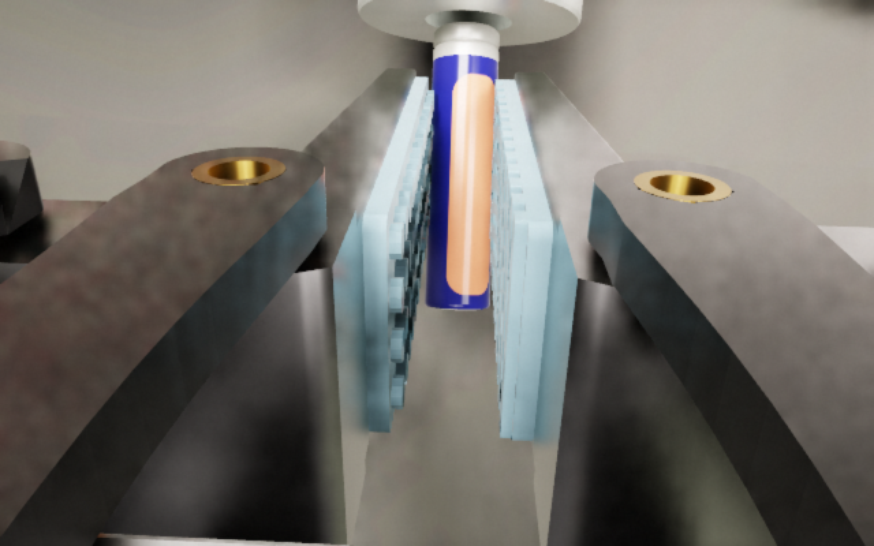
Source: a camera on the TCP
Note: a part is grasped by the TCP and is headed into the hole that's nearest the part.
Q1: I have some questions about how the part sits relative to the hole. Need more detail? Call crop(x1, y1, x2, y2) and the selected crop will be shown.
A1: crop(310, 0, 680, 370)
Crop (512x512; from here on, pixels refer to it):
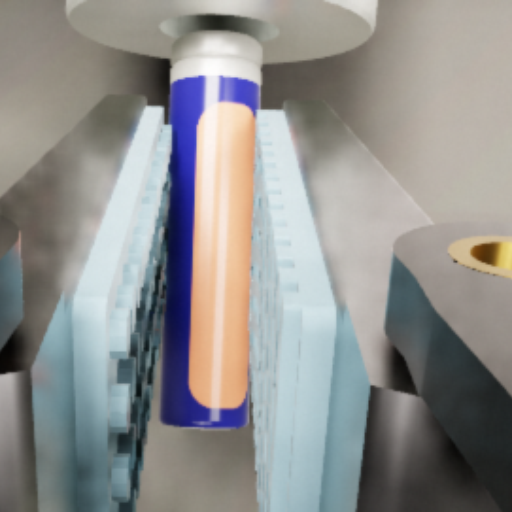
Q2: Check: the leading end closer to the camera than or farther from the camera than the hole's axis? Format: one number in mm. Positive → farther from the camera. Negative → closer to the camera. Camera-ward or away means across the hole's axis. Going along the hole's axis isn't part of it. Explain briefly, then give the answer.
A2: Leading end at (217, 34), hole at (219, 30)
Gap along the axis ≈ 0.5 mm
Pushed straight in, it lands at (217, 30)
Its miss has a component of 0.1 px farther from the camera
Scale that way ≈ 2.24 px/mm
Offset = 0.1 / 2.24 = 0.0 mm
So: 0.0
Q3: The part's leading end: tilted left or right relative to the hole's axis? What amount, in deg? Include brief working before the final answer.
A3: Leading end at (217, 34)
30 mm back along its center line: (207, 299)
If it were straight, that would be at (202, 299)
The difference has a component of 5.5 px right
At about 8.68 px/mm, that's 5.5 / 8.68 = 0.6 mm
Its rear end leans asin(0.6 / 30) = 1° that way, so its leading end points left
So: 1° left
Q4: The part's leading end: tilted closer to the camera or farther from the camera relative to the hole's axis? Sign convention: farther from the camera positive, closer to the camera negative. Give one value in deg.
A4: 4
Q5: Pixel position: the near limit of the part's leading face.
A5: (217, 19)
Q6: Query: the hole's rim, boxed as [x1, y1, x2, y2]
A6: [159, 13, 279, 44]
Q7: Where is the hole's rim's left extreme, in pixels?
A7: (159, 27)
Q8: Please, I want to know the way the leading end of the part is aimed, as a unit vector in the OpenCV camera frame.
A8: [0.03, -1.00, -0.03]
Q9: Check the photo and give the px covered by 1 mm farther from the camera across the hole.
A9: 2.2
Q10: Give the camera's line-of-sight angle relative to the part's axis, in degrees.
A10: 72
